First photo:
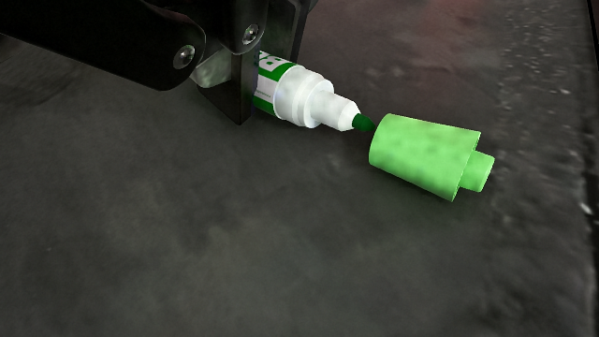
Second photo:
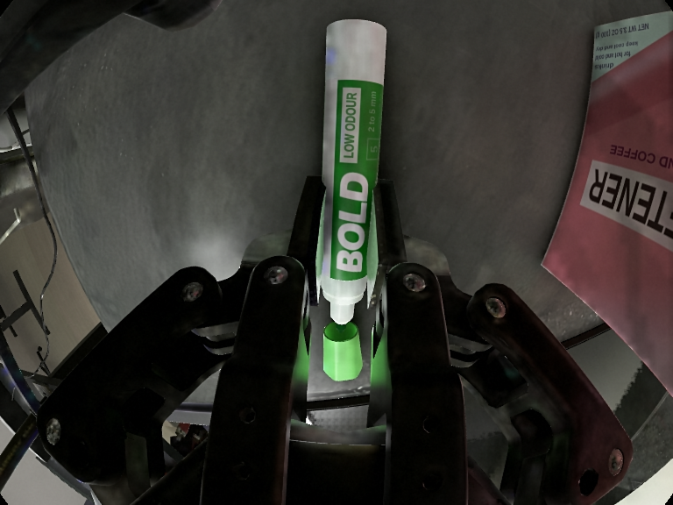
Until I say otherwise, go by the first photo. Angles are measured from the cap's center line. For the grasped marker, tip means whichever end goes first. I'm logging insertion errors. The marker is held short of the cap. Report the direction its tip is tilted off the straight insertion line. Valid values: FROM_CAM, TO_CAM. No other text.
TO_CAM
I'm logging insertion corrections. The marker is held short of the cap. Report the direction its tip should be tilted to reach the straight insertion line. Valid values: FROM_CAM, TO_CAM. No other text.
FROM_CAM
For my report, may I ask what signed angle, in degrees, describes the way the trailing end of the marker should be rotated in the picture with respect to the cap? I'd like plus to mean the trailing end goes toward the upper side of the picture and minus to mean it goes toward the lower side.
-4.8°
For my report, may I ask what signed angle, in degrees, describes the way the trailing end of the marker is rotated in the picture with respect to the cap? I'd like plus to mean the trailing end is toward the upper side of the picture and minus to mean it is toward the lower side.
+4.8°
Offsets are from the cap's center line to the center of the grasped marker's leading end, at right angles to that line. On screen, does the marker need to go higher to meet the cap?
No
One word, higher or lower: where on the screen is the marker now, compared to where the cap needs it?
higher
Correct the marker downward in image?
Yes
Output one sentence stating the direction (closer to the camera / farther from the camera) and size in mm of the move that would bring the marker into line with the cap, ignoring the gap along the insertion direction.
Move it 2.5 mm farther from the camera.
